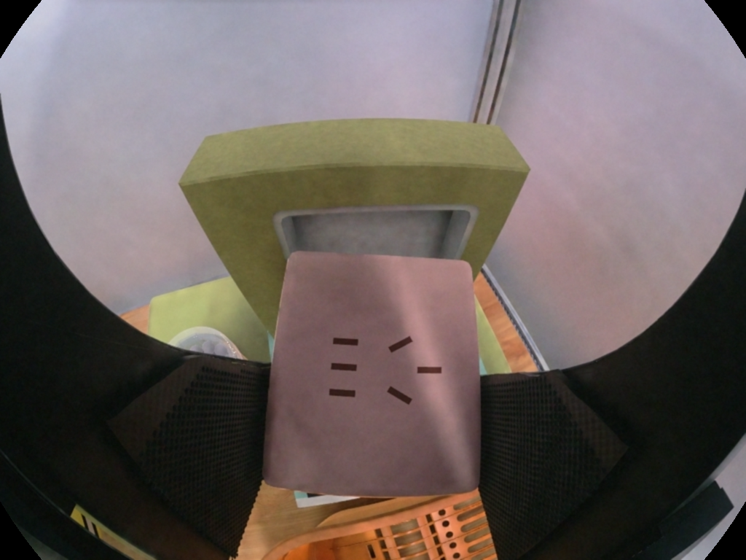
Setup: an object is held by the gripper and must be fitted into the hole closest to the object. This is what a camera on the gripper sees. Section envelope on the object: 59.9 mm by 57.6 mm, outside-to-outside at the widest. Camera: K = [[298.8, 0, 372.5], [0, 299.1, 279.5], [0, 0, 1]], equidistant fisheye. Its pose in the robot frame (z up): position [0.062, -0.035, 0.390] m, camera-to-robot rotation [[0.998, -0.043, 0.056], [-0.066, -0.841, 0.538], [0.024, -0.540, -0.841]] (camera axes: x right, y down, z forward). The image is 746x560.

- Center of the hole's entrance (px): (375, 266)
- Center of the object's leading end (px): (376, 288)
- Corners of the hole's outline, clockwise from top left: (278, 216), (473, 210), (437, 299), (308, 307)
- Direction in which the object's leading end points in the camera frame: [0.04, -0.90, 0.43]
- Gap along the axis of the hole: 7.7 mm
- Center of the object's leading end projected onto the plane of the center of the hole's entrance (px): (375, 272)
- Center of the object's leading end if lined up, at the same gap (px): (377, 283)
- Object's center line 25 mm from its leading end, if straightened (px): (382, 347)
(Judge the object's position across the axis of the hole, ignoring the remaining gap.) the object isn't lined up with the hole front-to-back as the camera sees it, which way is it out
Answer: back, away from the camera
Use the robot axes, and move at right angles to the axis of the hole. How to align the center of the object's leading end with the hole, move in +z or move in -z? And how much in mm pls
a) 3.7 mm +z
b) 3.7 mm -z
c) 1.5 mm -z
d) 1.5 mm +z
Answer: a
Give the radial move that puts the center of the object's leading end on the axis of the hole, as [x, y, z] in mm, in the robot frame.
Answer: [0.0, 0.0, 3.7]
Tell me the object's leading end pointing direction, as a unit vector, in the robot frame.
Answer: [0.10, 0.99, 0.13]
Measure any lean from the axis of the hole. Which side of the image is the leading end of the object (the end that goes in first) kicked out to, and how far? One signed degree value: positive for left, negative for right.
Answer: -7.1°
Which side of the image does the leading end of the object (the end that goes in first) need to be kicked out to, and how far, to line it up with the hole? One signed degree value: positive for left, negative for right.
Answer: 7.1°
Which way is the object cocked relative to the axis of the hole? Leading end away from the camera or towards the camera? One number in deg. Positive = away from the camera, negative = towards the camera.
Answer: -7.0
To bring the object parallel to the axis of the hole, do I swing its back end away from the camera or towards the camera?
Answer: Towards
